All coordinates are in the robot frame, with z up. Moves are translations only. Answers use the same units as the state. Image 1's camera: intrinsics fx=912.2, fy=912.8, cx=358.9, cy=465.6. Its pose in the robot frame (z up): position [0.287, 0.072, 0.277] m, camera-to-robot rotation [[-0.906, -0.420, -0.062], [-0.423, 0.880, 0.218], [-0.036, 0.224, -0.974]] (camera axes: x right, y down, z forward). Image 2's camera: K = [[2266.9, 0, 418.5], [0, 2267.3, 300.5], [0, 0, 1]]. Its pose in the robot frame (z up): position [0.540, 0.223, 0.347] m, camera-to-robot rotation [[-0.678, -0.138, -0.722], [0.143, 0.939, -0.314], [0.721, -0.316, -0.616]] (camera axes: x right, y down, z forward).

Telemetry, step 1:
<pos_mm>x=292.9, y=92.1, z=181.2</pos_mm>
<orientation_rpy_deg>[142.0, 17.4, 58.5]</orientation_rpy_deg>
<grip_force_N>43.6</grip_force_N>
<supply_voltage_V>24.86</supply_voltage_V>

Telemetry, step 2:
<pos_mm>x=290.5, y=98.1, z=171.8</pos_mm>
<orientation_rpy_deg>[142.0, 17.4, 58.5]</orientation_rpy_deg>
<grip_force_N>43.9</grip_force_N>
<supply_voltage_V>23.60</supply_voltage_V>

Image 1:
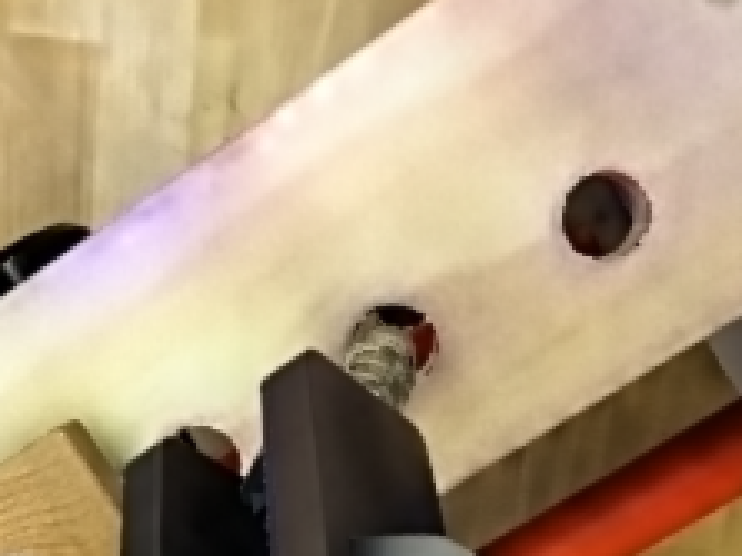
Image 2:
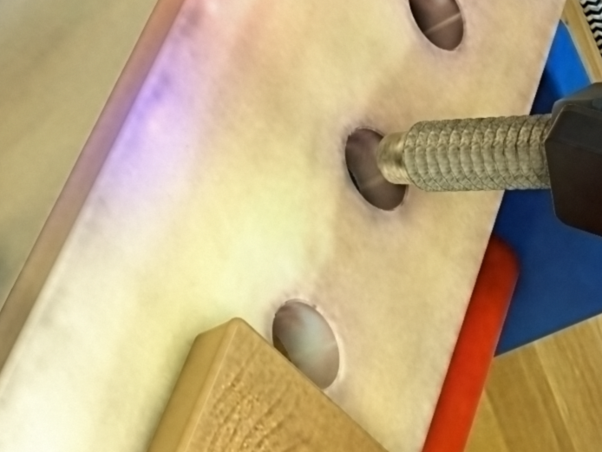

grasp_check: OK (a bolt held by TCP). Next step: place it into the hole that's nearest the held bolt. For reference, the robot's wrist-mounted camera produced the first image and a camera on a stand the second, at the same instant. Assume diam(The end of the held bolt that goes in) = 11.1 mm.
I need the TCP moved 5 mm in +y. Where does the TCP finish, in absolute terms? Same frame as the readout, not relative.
x=290.5, y=103.1, z=171.8
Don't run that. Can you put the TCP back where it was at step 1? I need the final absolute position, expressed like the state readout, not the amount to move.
x=292.9, y=92.1, z=181.2
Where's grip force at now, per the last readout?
43.9 N
